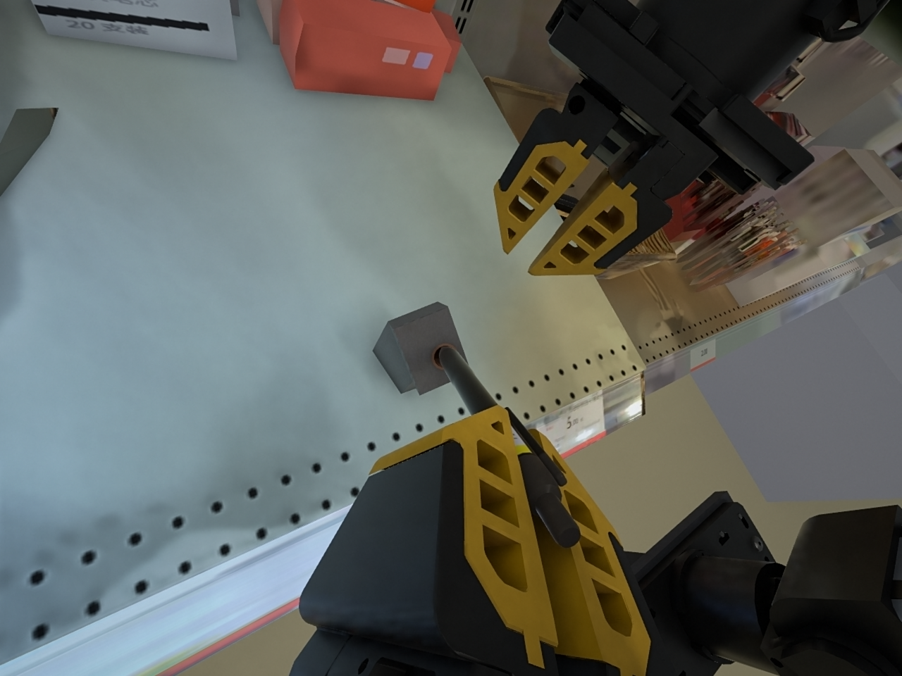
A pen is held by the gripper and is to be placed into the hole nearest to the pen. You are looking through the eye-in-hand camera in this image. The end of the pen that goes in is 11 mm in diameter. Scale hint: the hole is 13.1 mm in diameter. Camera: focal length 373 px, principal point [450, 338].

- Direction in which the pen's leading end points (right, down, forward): [-0.21, -0.25, 0.95]
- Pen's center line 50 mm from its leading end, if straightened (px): [469, 374]
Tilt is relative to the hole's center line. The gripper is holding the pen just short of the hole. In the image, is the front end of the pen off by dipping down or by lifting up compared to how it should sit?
up
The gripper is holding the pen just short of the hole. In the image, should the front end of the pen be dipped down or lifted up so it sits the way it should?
down
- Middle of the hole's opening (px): [445, 356]
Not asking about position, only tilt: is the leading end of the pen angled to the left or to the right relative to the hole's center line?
Right
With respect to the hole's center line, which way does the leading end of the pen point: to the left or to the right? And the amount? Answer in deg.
Right, 3°
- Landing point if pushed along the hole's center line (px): [443, 348]
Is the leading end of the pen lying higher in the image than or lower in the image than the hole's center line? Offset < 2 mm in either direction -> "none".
Higher
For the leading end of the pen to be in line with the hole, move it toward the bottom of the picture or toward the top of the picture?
Down
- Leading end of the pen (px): [443, 349]
